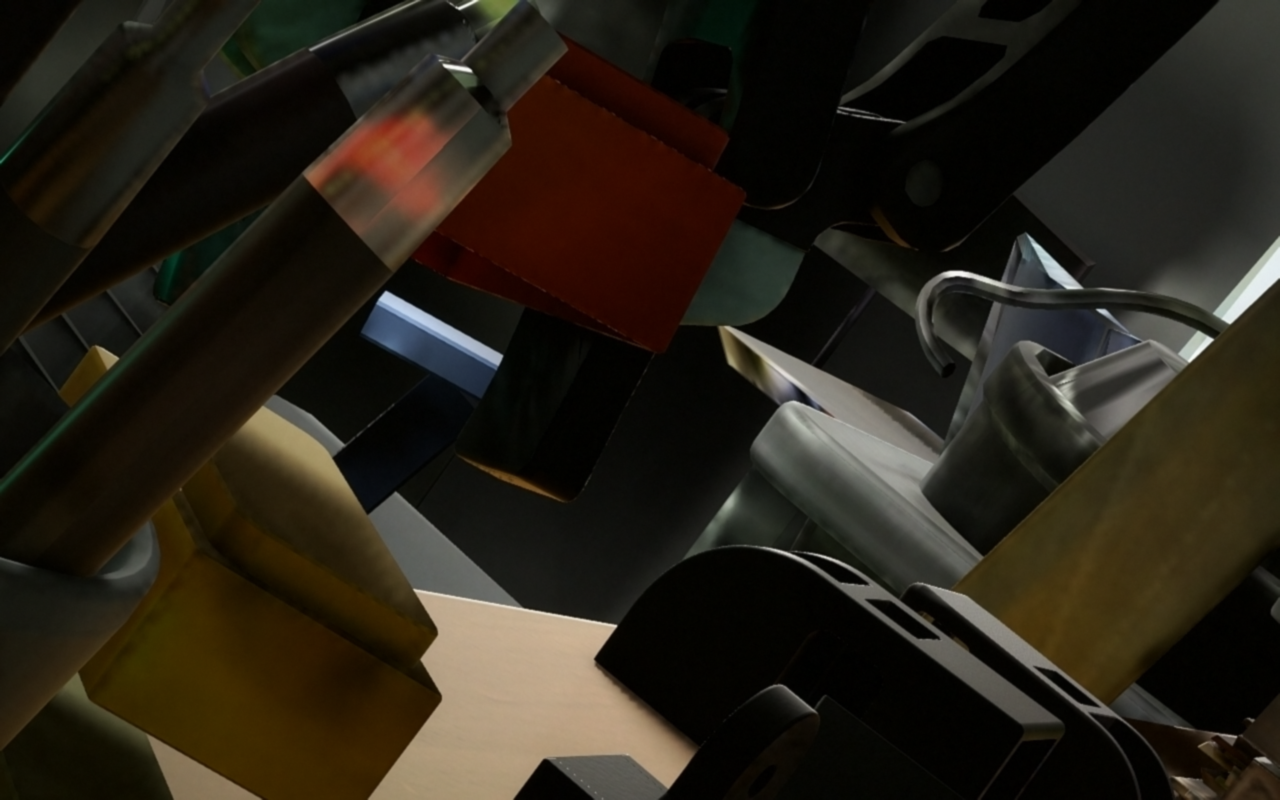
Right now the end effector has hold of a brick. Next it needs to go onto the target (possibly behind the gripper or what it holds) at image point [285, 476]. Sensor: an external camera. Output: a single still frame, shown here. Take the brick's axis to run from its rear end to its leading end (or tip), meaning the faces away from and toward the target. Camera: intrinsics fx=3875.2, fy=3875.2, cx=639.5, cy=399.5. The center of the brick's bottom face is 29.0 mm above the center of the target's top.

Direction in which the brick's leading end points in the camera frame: [-0.46, 0.89, -0.05]
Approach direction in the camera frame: [-0.59, 0.80, 0.11]
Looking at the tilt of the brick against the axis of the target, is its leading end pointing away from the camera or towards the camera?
Towards
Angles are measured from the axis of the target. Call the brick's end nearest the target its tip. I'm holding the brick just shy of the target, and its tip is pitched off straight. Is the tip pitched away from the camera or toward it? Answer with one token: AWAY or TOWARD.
TOWARD
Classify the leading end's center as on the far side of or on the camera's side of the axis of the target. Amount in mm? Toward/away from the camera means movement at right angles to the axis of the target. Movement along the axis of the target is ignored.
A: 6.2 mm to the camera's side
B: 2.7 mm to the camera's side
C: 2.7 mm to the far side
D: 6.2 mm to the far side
C
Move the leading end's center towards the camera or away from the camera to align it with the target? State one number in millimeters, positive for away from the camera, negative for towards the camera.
-2.7
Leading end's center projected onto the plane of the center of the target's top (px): (276, 464)
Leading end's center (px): (432, 250)
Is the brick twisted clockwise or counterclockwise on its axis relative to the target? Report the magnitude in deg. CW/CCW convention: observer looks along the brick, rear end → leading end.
Clockwise, 1 deg
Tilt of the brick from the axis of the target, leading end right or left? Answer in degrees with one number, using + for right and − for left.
+9
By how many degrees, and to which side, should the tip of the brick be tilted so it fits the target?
9° to the left
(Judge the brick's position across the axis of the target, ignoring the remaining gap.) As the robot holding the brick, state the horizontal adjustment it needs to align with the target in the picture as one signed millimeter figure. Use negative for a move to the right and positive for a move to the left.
-1.6 mm
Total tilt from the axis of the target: 13 deg
